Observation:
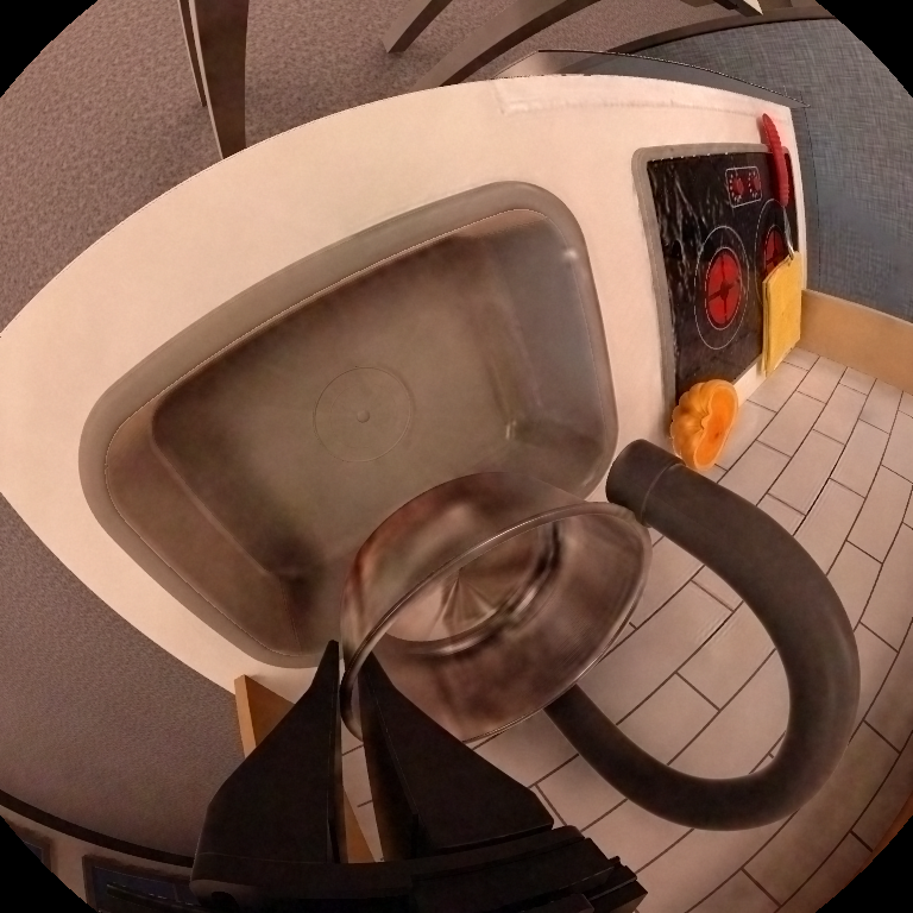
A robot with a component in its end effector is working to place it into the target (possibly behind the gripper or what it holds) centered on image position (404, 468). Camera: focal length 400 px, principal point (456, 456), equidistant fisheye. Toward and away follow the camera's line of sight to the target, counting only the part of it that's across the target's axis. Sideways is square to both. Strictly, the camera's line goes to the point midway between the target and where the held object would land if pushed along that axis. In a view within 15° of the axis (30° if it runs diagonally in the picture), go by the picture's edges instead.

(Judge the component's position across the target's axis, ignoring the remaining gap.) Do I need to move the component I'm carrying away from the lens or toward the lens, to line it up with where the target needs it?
I need to move it toward the lens.

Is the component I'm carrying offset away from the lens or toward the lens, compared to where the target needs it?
It's offset away from the lens.
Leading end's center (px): (457, 574)
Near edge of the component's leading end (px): (402, 505)
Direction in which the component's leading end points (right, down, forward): [-0.44, -0.41, 0.80]
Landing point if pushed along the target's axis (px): (424, 528)
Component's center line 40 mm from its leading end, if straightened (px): (510, 644)
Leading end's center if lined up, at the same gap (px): (438, 511)
